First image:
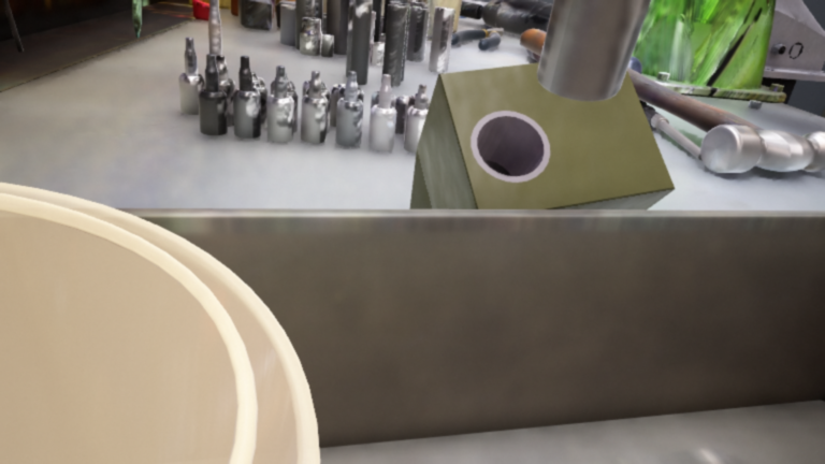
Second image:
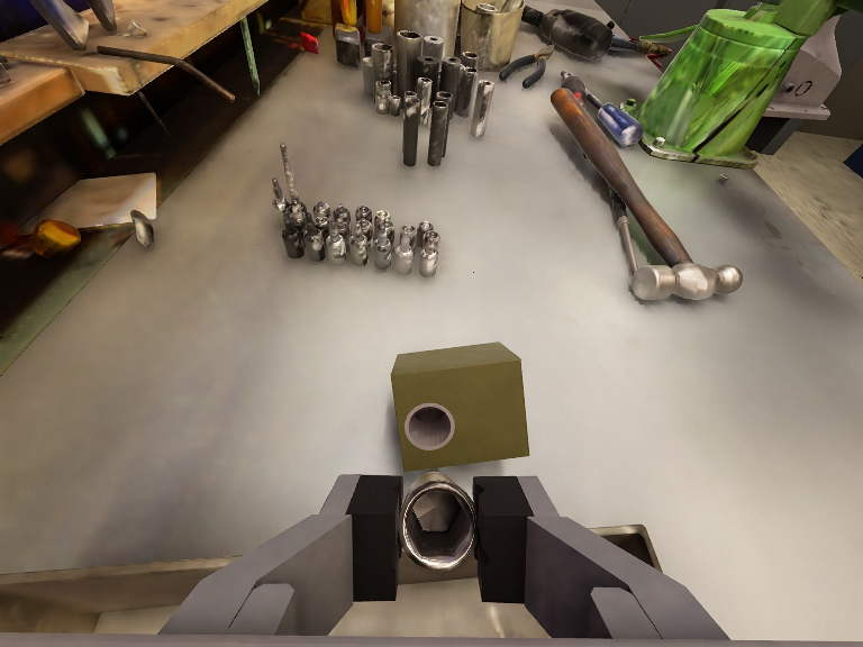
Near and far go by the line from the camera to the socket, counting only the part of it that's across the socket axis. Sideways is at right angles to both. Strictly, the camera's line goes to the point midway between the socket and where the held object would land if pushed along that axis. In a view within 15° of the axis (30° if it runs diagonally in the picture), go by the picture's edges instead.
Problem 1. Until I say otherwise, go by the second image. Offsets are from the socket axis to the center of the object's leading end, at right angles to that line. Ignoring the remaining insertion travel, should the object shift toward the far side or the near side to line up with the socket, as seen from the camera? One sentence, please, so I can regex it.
It should shift toward the near side.
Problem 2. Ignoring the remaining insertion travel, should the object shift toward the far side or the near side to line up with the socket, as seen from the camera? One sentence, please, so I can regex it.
It should shift toward the near side.
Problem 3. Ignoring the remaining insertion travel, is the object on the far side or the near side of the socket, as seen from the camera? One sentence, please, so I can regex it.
It is on the far side.
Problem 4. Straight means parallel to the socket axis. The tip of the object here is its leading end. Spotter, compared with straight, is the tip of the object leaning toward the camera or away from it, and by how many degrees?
Away from the camera, 28°
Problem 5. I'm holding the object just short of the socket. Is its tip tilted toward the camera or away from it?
Away from the camera.
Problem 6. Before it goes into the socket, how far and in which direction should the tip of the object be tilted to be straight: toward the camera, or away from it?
28° toward the camera
